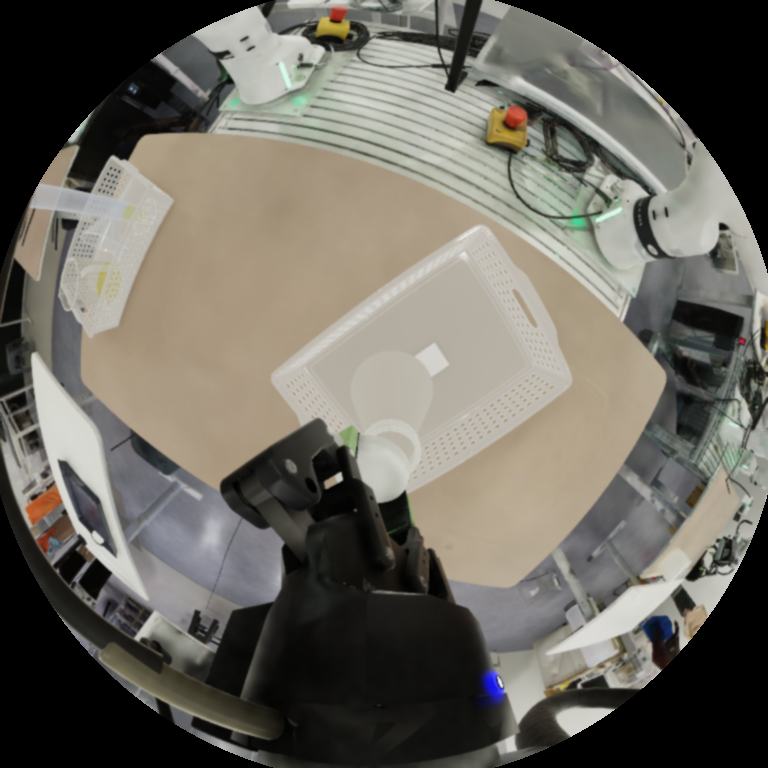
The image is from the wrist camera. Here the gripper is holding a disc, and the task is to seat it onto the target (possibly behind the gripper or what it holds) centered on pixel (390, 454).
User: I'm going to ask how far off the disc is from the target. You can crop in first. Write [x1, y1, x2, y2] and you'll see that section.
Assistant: [270, 360, 450, 540]
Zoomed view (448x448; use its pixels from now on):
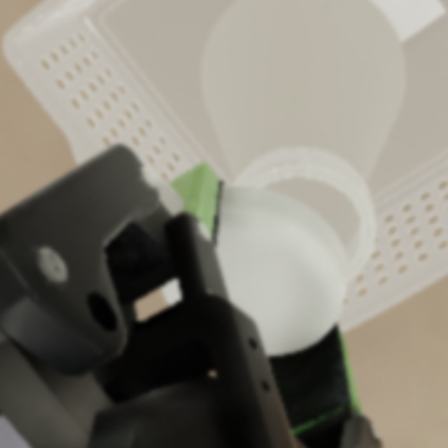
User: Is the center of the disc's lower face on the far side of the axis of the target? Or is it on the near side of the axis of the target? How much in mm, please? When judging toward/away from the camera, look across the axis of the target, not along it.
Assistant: Far side, 5.2 mm
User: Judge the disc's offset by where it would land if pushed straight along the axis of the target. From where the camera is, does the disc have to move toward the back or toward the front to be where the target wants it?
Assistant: front
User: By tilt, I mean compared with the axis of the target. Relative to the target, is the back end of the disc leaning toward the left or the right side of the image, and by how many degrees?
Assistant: Toward the left side, 9 degrees
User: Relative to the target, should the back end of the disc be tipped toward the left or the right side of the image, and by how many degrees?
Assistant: Toward the right side, 9 degrees
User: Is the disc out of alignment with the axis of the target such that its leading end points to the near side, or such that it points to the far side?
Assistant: Near side
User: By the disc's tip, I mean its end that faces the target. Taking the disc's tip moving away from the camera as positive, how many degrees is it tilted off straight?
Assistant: -8°
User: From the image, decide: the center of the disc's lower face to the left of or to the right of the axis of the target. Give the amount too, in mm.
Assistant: Left, 11.4 mm
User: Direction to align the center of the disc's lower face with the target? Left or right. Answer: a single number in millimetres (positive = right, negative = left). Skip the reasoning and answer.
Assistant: 11.4
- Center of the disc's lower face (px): (257, 261)
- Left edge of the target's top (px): (220, 228)
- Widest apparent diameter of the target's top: 155 px
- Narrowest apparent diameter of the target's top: 130 px
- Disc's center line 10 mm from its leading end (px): (248, 283)
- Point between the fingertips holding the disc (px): (247, 267)
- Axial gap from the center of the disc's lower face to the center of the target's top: 8.2 mm
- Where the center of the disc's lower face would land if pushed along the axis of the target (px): (259, 246)
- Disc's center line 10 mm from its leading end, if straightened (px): (254, 280)
